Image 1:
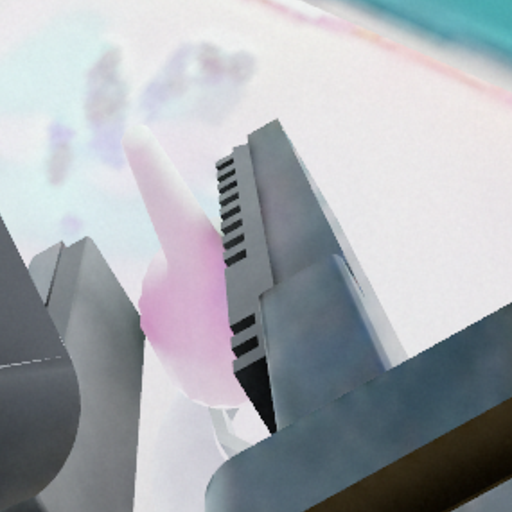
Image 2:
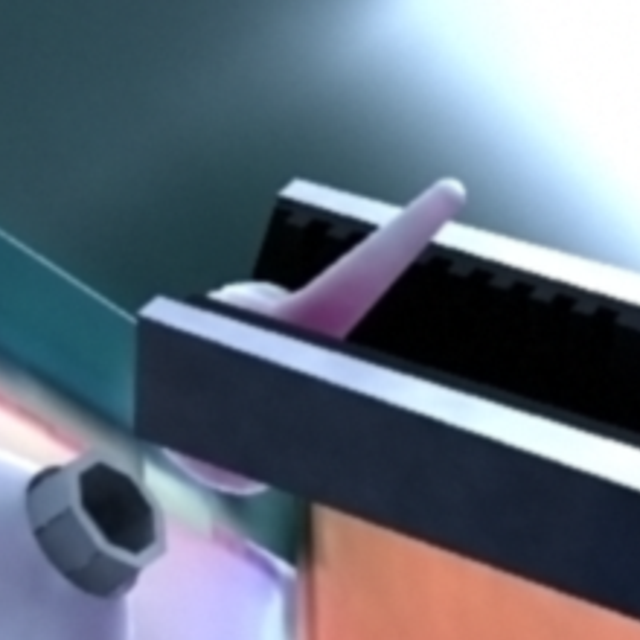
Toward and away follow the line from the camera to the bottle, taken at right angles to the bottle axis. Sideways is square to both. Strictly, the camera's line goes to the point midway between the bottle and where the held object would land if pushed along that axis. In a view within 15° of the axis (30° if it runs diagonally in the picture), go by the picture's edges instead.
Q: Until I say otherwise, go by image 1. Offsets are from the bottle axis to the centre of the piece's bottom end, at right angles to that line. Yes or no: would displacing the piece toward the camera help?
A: Yes

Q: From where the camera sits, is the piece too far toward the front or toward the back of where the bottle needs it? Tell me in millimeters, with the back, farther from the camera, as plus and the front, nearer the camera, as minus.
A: +2 mm

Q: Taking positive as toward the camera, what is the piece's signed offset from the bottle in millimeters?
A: -2 mm

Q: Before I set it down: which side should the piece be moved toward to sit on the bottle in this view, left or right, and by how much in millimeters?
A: Left, 1 millimeter

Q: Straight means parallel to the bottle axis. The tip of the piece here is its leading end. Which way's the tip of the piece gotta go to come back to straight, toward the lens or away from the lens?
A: Away
